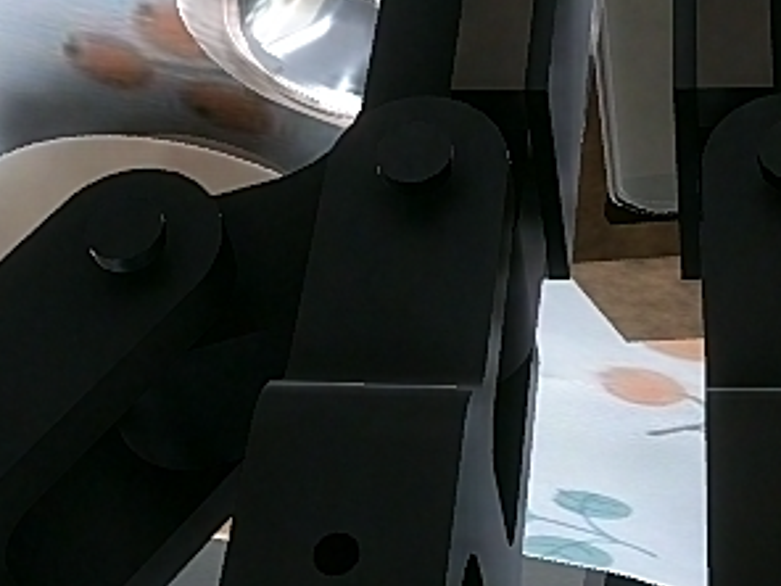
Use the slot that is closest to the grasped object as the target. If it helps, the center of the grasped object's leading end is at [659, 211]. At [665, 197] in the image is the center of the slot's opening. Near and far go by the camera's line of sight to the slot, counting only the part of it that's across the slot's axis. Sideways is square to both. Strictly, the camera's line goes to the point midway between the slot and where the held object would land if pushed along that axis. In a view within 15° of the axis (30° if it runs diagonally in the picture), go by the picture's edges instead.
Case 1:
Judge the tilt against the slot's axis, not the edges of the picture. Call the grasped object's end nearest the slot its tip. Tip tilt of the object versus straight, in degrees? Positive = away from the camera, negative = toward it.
+14°

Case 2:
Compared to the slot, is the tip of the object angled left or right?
Left.

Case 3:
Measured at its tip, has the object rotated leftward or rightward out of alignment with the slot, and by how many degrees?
Leftward, 14°

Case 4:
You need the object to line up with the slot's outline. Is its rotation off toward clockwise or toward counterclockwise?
It's off toward counterclockwise.

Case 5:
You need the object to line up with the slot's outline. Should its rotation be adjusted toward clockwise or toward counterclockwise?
It should be adjusted toward clockwise.

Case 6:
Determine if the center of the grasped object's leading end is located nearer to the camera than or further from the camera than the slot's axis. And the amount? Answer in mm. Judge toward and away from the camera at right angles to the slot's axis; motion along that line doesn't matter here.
3.1 mm nearer

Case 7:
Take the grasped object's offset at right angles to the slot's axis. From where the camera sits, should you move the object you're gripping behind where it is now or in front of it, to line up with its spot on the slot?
Behind
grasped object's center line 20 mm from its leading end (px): [653, 124]
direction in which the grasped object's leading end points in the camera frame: [0.11, 0.50, 0.86]
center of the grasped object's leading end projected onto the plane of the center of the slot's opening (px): [667, 222]
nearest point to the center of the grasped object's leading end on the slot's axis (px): [657, 185]
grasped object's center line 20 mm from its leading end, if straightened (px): [591, 119]
